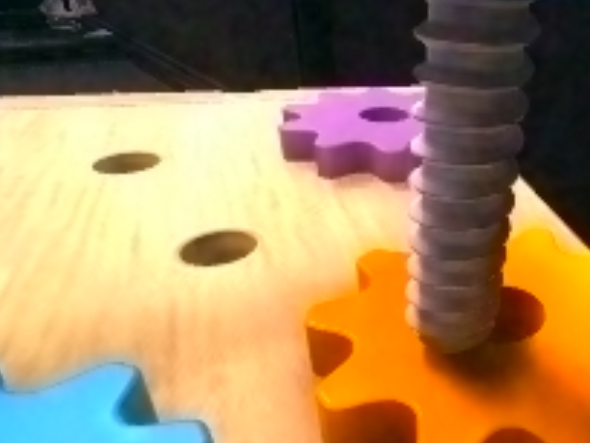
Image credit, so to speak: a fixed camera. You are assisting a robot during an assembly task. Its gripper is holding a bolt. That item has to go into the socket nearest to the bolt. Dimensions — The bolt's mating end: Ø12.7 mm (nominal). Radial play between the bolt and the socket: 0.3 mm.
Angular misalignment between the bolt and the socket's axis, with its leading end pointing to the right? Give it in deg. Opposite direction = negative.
-4
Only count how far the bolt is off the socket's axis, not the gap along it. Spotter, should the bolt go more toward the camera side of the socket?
No
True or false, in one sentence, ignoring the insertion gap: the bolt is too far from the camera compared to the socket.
False, it is not too far from the camera.
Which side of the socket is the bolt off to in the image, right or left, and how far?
Left, 6.2 mm
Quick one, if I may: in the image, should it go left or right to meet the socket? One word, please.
right
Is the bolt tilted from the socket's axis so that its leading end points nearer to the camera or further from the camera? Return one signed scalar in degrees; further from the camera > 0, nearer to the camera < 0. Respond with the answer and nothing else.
4
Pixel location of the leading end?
(455, 324)
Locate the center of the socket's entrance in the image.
(500, 311)
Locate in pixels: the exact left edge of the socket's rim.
(453, 311)
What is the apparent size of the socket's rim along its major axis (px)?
92
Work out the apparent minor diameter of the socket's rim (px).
57
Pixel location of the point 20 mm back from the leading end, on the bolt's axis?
(467, 198)
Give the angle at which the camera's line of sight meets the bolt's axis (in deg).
47
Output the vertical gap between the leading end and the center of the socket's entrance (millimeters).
1.7
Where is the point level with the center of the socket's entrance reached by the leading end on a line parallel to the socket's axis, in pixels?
(455, 334)
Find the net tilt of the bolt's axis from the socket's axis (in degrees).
5
